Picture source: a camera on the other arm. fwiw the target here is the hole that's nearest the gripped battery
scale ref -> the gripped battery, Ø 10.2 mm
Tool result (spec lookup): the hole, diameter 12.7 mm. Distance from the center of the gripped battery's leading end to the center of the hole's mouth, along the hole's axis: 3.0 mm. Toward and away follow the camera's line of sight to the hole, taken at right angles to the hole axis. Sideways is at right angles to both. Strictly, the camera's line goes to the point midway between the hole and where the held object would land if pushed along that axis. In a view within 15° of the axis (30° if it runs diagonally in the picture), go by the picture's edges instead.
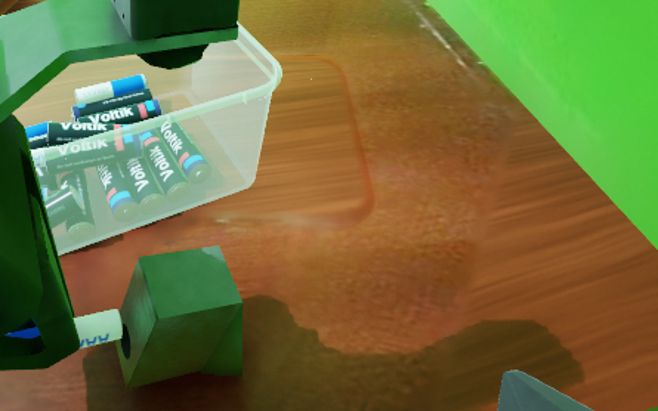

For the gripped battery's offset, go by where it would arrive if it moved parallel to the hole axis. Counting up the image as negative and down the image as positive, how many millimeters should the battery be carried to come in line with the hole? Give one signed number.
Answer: +7 mm
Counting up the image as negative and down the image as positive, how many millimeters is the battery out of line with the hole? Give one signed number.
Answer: -7 mm
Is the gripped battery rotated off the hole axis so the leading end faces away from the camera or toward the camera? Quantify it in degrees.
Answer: Toward, 5°
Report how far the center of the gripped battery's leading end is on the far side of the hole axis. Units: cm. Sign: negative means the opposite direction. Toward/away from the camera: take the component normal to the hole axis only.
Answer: -0.7
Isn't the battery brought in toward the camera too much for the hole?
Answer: Yes
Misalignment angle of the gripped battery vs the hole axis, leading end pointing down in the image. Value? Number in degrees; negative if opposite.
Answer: -2
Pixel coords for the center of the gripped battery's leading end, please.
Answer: (119, 323)
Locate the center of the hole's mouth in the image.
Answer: (125, 341)
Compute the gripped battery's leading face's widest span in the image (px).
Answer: 30 px
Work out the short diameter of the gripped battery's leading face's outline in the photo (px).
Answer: 5 px
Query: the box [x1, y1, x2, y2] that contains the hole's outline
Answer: [120, 323, 130, 359]
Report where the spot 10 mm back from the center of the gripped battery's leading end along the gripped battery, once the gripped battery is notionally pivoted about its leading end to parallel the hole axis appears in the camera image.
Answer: (92, 328)
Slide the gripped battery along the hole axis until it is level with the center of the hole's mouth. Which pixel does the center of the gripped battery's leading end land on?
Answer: (127, 321)
